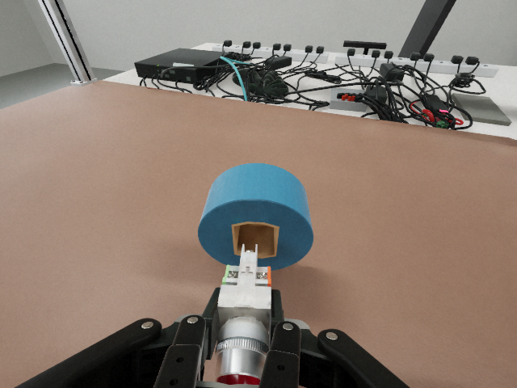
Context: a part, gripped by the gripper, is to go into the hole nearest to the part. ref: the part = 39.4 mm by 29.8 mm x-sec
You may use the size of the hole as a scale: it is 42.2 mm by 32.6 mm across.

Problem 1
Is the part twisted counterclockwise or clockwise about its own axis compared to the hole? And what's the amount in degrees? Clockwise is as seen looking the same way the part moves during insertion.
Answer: 0°
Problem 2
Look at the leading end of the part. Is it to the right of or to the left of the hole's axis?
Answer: left
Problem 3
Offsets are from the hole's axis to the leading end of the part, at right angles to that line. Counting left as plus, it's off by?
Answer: 2.8 mm
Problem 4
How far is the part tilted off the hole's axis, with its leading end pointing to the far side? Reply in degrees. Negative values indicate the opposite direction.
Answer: 6
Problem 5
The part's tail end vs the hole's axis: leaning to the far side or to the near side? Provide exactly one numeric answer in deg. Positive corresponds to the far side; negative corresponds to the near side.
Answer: -6
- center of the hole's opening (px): (255, 241)
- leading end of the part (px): (250, 258)
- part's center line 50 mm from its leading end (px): (244, 327)
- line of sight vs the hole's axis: 53°
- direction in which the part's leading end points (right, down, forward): [0.04, -0.58, 0.81]
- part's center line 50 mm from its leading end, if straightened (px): (244, 330)
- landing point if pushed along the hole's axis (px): (251, 240)
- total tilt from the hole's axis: 6°
